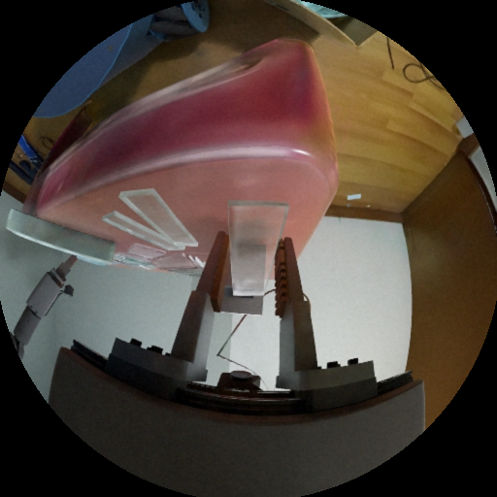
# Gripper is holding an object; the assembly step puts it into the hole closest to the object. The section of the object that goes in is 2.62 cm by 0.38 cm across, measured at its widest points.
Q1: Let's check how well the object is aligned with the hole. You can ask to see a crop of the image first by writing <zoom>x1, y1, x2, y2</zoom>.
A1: <zoom>140, 140, 350, 350</zoom>
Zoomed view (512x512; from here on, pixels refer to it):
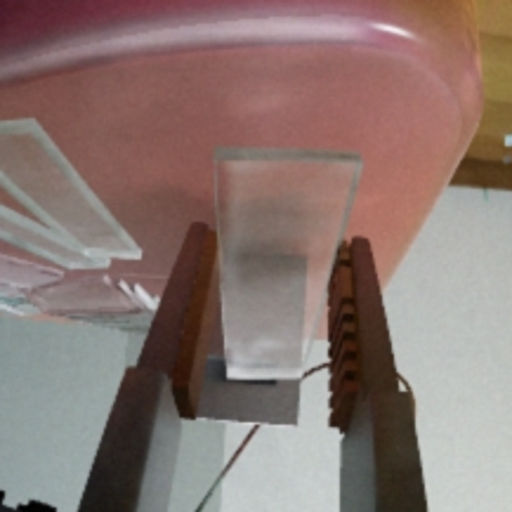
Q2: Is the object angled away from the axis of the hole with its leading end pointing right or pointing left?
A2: left
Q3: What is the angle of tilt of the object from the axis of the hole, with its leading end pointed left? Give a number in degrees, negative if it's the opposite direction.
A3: 3.2
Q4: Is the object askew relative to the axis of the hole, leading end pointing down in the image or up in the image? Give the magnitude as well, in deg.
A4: down, 21.6°
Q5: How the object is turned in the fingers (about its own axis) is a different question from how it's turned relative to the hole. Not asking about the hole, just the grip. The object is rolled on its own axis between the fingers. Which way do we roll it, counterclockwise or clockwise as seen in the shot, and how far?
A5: Clockwise, 6.0°
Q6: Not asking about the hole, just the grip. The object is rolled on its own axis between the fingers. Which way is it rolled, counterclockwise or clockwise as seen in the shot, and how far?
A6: Counterclockwise, 6.0°
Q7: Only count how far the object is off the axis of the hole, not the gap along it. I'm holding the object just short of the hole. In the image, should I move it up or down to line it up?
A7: up
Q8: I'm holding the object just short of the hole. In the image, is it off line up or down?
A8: down
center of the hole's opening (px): (233, 369)
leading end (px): (264, 373)
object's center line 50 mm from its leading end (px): (272, 293)
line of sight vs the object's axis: 23.6°
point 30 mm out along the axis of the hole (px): (224, 365)
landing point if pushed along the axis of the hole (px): (264, 374)
